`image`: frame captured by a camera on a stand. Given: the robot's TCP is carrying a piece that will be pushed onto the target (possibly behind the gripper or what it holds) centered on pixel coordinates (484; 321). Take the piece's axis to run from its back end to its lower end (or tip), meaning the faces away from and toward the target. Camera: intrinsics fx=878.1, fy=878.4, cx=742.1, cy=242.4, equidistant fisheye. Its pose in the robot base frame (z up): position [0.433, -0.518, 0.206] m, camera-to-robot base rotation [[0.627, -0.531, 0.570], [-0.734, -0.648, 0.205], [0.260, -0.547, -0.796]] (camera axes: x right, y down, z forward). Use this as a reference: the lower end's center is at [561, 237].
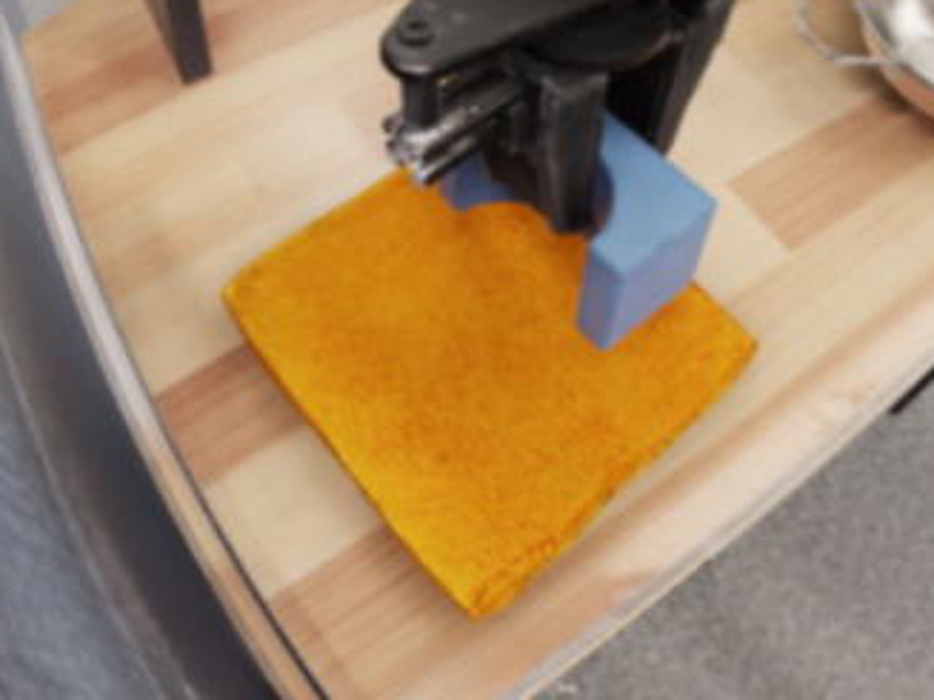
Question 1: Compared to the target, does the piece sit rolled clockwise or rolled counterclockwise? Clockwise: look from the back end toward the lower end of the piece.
Clockwise
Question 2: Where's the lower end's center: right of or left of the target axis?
Right
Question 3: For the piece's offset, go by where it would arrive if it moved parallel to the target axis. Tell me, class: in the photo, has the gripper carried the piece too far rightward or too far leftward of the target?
It has carried it too far rightward.
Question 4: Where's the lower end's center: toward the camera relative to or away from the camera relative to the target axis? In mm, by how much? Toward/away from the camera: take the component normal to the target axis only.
Away, 12.0 mm
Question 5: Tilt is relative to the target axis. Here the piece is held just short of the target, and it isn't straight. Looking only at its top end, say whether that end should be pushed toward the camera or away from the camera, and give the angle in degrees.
Toward the camera, 4.3°
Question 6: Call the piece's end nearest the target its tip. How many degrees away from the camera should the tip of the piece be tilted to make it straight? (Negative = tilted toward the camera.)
4.3°
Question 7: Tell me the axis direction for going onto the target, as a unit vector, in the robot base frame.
[0.00, 0.00, -1.00]
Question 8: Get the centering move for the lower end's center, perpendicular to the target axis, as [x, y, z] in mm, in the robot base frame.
[-20.1, 3.9, 0.0]
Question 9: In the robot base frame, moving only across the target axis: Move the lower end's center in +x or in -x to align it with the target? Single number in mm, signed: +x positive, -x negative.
-20.1
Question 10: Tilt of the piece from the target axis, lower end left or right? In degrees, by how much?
Right, 2.1°
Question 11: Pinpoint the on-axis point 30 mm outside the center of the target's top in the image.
[486, 256]
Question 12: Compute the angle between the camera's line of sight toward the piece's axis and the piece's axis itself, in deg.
38.1°
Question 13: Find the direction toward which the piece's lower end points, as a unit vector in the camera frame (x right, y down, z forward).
[-0.22, 0.61, 0.76]
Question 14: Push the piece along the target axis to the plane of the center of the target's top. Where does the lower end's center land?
[553, 286]
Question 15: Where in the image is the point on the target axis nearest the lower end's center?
[486, 273]
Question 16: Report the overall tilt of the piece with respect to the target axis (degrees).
4.8°
